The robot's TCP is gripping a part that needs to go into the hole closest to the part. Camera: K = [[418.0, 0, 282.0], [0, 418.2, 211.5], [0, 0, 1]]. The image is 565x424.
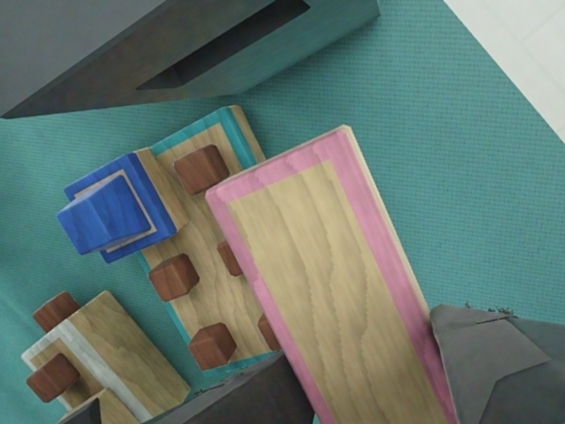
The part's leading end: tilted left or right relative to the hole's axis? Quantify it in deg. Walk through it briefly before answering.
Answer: Leading end at x=276, y=156
50 mm back along its center line: x=369, y=353
If it were straight, that would be at x=371, y=352
The difference has a component of 2.7 px left
At about 4.33 px/mm, that's 2.7 / 4.33 = 0.6 mm
Its rear end leans asin(0.6 / 50) = 1° that way, so its leading end points right
=> 1 degree right
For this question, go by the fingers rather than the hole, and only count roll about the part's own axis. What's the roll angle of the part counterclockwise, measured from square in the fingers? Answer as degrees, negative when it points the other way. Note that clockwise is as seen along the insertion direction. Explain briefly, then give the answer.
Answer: Across its leading end, its midline runs from x=215, y=185 to x=345, y=125
Square in the fingers, that would run from x=215, y=184 to x=345, y=125
So it's rolled about 1° clockwise
=> -1
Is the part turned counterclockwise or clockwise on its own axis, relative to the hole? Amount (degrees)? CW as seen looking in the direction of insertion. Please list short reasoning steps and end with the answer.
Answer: Across its leading end, its midline runs from x=215, y=185 to x=345, y=125
Matched to the hole, that would run from x=215, y=184 to x=345, y=125
So it's rolled about 1° clockwise
=> 1 degree clockwise
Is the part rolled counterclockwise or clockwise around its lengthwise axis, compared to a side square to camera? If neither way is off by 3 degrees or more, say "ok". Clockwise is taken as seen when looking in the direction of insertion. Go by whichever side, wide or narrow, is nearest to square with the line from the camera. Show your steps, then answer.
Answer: Across its leading end, its midline runs from x=215, y=185 to x=345, y=125
Square to the camera, that would run from x=209, y=188 to x=344, y=124
So it's rolled about 17° counterclockwise
=> Counterclockwise
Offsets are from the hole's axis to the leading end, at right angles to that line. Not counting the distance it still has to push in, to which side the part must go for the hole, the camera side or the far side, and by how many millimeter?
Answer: To the camera side, 4.0 mm.
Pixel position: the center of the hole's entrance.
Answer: x=224, y=47
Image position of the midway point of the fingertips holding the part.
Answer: x=364, y=325
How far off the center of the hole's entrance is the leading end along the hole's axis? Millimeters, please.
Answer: 23.2 mm
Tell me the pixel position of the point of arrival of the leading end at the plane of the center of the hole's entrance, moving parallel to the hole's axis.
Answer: x=225, y=52
